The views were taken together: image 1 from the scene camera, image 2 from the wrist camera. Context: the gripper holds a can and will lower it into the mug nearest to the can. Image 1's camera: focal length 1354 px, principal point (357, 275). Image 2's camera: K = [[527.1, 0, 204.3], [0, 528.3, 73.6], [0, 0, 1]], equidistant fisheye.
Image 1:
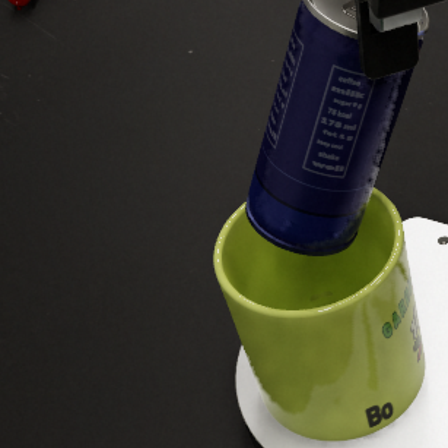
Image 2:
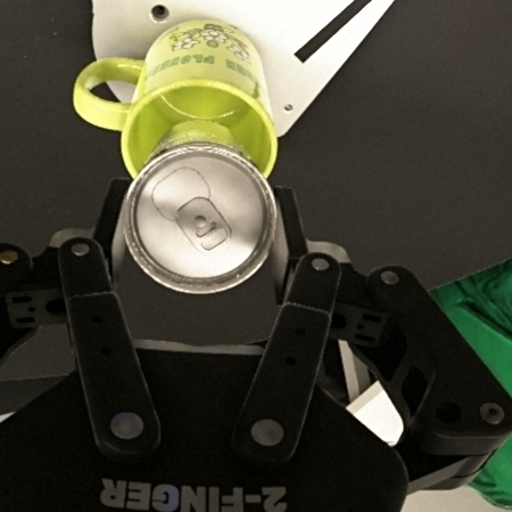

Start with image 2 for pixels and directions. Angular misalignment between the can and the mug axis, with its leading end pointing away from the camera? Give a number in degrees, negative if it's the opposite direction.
26
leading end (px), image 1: (301, 219)
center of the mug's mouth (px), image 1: (307, 241)
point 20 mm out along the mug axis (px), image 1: (298, 209)
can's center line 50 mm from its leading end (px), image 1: (330, 124)
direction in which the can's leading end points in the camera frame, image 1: [-0.26, 0.76, 0.60]
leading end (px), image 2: (198, 166)
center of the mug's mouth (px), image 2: (198, 150)
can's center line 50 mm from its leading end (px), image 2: (199, 186)
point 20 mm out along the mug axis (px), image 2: (197, 172)
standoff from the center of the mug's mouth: 14.4 mm
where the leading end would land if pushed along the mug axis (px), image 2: (199, 151)
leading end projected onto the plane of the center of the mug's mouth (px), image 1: (307, 242)
